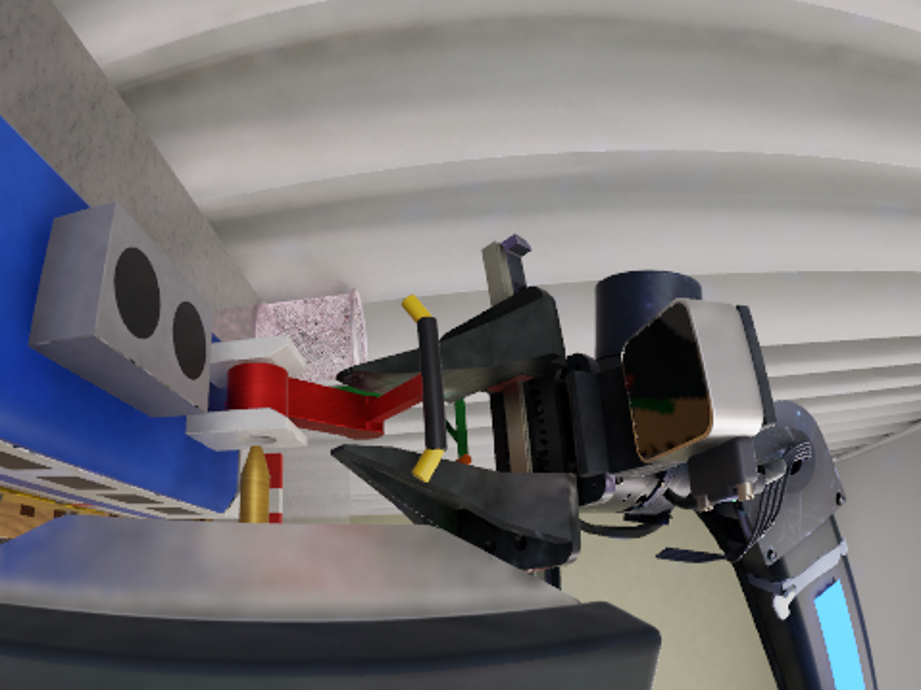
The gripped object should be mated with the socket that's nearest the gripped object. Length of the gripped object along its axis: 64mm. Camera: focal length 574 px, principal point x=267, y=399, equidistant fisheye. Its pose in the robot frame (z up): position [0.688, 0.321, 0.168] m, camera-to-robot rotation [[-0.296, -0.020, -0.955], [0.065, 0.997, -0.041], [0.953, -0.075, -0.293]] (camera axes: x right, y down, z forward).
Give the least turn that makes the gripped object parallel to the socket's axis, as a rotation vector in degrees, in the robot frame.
[0, 0, -2]
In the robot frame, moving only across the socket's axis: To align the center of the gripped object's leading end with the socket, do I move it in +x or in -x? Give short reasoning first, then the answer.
Move right ≈ 0.0 mm, along [-0.31, 0.11, 0.94]
Move away from the camera ≈ 3.8 mm, along [-0.91, 0.26, -0.33]
x: 0.0 × -0.31 + 3.8 × -0.91 = -3.5 mm
So: -x
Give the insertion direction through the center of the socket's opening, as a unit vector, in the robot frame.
[-0.28, -0.96, 0.02]
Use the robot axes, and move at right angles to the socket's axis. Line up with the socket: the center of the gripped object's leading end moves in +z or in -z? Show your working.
Move right ≈ 0.0 mm, along [-0.31, 0.11, 0.94]
Move away from the camera ≈ 3.8 mm, along [-0.91, 0.26, -0.33]
z: 0.0 × 0.94 + 3.8 × -0.33 = -1.3 mm
So: -z
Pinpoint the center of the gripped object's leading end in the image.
x=256, y=446
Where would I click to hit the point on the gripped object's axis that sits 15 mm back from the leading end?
x=254, y=501
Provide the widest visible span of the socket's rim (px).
36 px
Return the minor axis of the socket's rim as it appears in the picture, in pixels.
8 px
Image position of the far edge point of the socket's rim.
x=256, y=443
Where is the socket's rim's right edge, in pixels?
x=274, y=440
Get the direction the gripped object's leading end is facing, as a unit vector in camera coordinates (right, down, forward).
[0.03, -0.96, 0.27]
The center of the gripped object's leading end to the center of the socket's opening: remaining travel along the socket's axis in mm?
3.0 mm
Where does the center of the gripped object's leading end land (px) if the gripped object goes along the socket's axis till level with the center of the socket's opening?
x=256, y=436
